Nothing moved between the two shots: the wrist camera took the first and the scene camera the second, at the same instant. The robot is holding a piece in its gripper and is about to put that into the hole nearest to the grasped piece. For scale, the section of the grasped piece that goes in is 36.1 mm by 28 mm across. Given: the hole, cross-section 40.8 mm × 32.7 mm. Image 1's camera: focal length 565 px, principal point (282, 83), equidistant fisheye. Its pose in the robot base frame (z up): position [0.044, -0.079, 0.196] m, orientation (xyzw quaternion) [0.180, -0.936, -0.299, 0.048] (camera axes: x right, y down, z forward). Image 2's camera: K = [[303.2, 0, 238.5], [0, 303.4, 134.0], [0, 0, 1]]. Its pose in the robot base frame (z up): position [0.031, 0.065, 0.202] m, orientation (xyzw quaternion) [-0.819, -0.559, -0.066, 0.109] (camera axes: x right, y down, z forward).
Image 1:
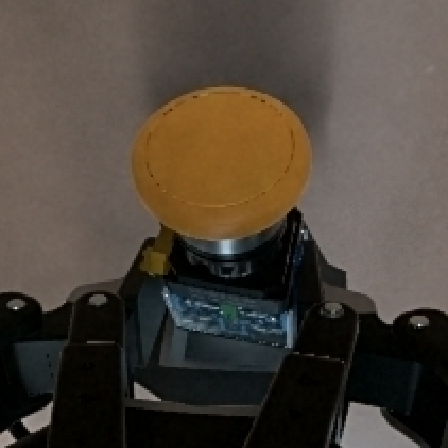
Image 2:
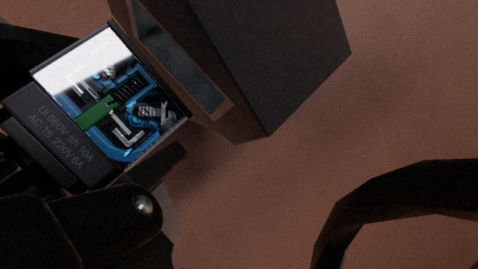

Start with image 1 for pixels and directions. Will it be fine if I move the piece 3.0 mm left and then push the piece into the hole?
Not yet. Tilt the piece's tail end 8° away from the camera, pivoting on its leading end. Twist it 9° counterclockwise, as seen from its tail end. Then make that move, and push it straight in.
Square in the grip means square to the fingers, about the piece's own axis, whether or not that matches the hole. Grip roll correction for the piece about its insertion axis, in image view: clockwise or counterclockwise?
counterclockwise
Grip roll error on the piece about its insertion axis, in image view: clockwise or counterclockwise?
clockwise
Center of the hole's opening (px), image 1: (236, 320)
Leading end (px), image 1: (243, 300)
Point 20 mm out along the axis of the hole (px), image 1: (231, 287)
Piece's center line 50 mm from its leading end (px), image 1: (229, 215)
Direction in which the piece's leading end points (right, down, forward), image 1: [0.01, 0.72, 0.69]
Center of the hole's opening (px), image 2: (176, 65)
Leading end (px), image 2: (147, 79)
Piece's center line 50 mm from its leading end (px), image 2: (8, 183)
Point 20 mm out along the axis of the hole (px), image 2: (131, 102)
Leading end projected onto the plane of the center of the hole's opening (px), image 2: (170, 60)
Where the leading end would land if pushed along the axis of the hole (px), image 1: (245, 317)
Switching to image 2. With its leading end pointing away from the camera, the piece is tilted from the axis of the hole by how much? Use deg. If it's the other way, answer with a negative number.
8
